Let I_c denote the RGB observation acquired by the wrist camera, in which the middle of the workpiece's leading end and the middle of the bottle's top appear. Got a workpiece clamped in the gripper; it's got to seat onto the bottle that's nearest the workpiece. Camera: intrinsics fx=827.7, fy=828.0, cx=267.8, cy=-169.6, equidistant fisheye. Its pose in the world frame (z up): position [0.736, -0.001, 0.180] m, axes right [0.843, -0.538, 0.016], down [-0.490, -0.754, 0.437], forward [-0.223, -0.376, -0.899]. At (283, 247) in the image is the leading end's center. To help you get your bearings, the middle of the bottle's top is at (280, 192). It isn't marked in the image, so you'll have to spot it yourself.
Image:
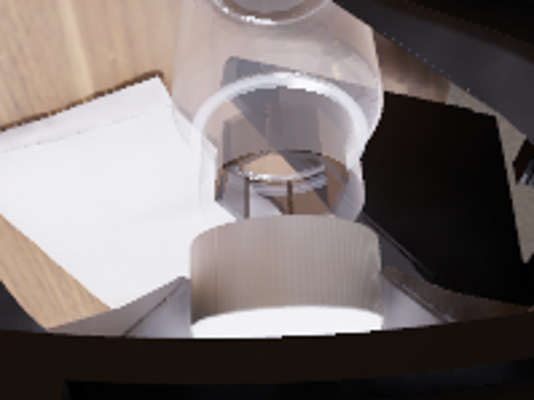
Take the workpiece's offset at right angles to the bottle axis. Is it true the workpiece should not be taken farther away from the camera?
Yes
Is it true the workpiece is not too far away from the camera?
No
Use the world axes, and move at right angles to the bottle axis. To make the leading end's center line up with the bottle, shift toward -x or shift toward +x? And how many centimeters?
+x, 0.49 cm
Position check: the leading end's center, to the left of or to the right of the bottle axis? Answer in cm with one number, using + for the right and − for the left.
0.02
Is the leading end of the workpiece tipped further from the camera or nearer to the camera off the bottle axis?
Nearer
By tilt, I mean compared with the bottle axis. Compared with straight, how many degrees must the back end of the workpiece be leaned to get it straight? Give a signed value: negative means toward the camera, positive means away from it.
-15.7°
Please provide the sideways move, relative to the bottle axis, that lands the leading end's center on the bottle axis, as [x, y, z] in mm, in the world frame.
[4.9, 8.8, 0.0]
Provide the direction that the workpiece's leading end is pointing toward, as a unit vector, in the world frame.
[0.13, 0.24, -0.96]
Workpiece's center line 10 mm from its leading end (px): (286, 294)
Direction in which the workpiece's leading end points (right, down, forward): [-0.03, -0.66, 0.75]
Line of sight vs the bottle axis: 51.0°
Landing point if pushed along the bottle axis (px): (282, 222)
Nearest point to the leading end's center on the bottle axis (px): (281, 218)
